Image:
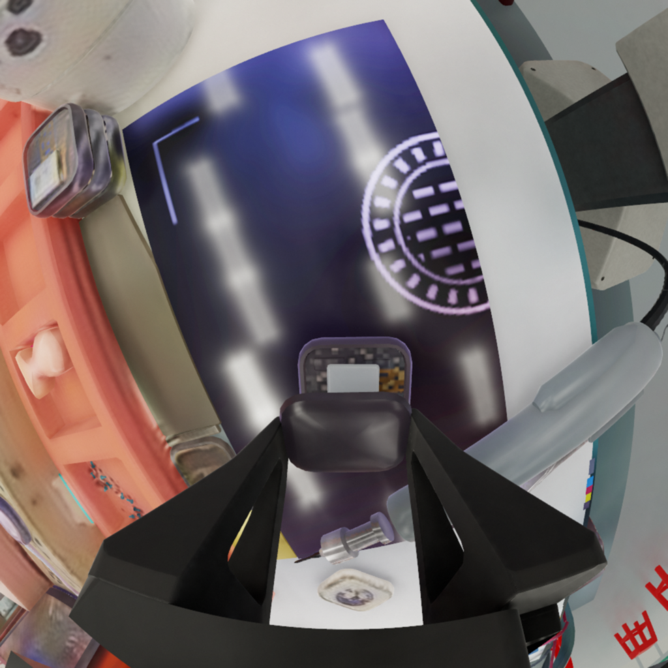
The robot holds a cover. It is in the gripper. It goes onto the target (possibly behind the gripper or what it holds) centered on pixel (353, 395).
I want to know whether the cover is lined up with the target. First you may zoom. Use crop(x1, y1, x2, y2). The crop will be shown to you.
crop(210, 300, 420, 510)
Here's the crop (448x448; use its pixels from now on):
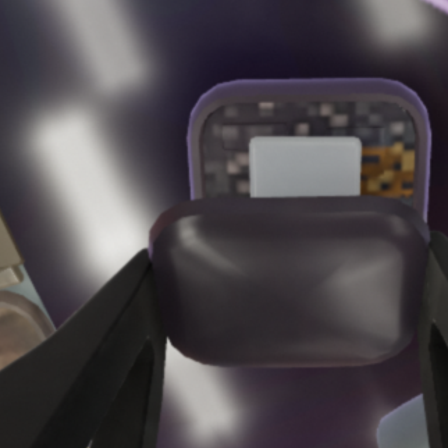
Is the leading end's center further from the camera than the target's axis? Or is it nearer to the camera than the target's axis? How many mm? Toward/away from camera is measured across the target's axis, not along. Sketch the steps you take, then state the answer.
Leading end at (289, 284), target at (304, 203)
Gap along the axis ≈ 20.4 mm
Pushed straight on, it lands at (292, 227)
Its miss has a component of 24.0 px further from the camera
Scale that way ≈ 4.91 px/mm
Offset = 24.0 / 4.91 = 4.9 mm
Answer: 4.9 mm further
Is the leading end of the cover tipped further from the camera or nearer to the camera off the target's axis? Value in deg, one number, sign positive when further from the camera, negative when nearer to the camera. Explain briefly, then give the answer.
If it were straight, the cover would be seen about 31° from end-on
It's seen about 44° from end-on
Its back end leans 44 - 31 = 13° further from the camera, so its leading end points nearer to the camera
Answer: -13
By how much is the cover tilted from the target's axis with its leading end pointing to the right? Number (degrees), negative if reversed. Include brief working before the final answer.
Leading end at (289, 284)
10 mm back along its center line: (289, 330)
If it were straight, that would be at (288, 319)
The difference has a component of 2.0 px to the right
At about 6.86 px/mm, that's 2.0 / 6.86 = 0.3 mm
Its back end leans asin(0.3 / 10) = 2° that way, so its leading end points to the left
Answer: -2
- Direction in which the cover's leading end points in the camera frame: [0.03, -0.45, 0.89]
